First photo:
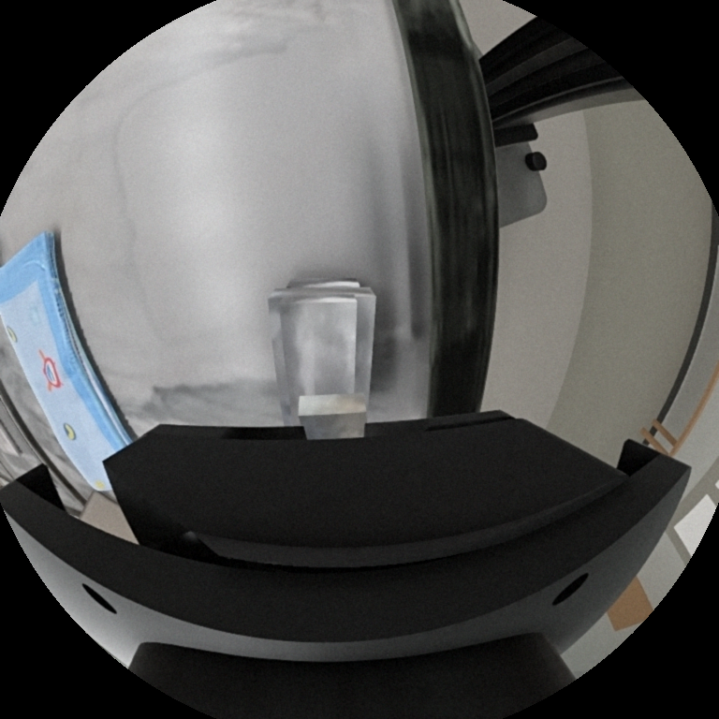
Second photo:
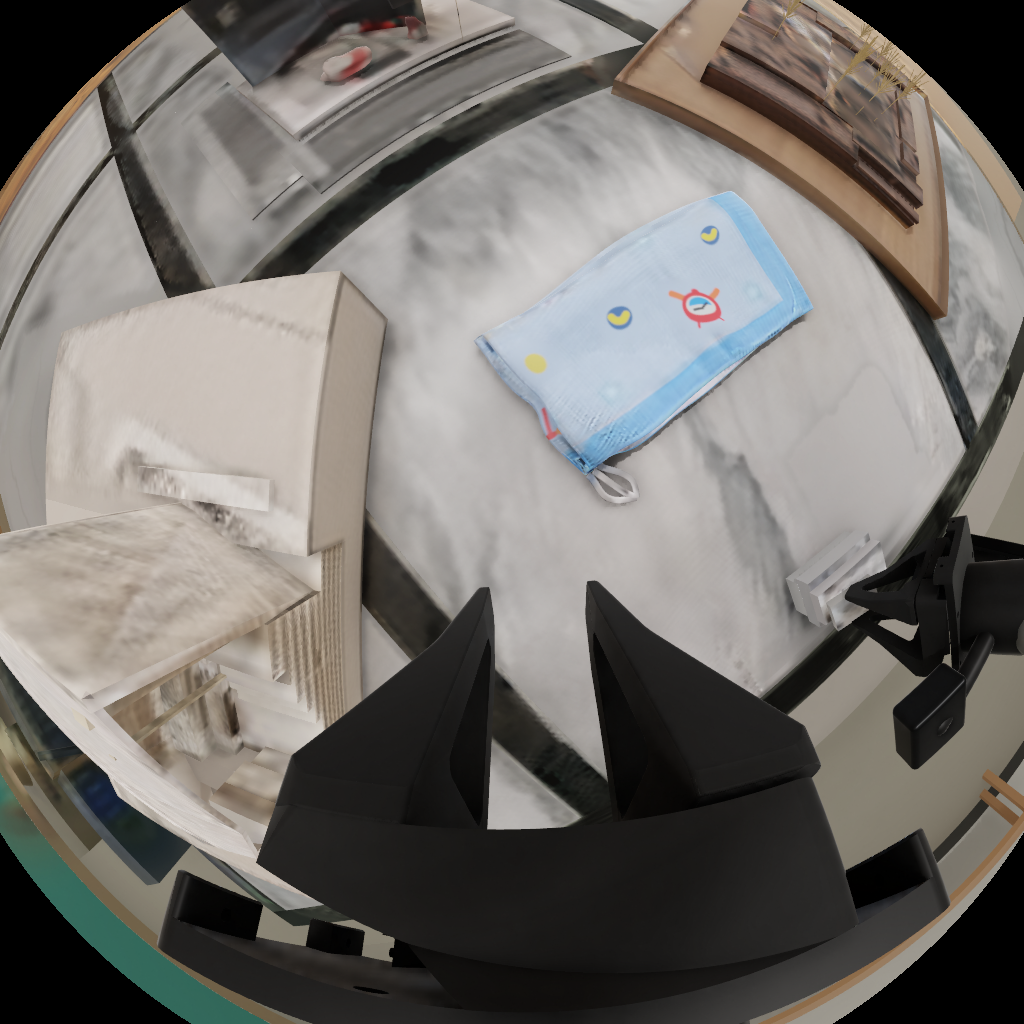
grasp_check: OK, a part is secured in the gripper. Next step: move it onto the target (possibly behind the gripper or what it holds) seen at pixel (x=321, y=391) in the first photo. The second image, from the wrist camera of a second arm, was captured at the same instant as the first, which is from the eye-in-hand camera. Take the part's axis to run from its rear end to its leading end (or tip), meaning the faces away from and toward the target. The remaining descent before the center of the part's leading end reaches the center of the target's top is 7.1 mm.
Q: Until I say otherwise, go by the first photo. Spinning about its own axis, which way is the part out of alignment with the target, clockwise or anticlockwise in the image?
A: It's out anticlockwise.
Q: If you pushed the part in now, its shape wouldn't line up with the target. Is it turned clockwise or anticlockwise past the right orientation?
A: It's turned anticlockwise past it.
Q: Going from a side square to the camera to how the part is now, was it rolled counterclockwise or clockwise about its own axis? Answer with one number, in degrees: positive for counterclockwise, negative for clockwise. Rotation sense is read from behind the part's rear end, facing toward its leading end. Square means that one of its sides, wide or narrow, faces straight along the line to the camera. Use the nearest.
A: 3
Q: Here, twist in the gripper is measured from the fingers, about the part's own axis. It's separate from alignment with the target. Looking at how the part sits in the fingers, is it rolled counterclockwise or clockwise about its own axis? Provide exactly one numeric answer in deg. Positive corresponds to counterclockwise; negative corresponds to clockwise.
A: 1
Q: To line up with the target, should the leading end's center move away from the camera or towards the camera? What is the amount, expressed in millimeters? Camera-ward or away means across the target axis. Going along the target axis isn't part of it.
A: towards, 13.3 mm
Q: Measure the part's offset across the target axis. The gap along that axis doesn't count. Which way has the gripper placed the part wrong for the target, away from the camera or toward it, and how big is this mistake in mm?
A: Away from the camera, 13.3 mm.
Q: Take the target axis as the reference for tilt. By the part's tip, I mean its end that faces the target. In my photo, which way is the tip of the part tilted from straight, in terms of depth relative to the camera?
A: Toward the camera
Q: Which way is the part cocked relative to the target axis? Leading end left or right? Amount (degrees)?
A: 0°
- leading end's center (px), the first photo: (335, 424)
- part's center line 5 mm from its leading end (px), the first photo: (335, 434)
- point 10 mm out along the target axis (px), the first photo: (320, 405)
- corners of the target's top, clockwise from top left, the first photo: (278, 303), (357, 301), (352, 451), (297, 452)
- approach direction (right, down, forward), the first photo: [-0.11, -0.48, 0.87]
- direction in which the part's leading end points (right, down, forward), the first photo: [-0.09, -0.69, 0.72]
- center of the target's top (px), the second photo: (854, 582)
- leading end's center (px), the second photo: (851, 600)
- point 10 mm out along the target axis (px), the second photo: (862, 585)
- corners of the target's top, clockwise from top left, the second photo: (817, 596), (880, 540), (886, 570), (825, 625)
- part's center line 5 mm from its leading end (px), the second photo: (853, 603)
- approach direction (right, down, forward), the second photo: [0.04, -0.10, 0.99]
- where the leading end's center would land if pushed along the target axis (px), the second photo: (845, 597)
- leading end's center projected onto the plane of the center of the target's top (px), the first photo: (334, 414)
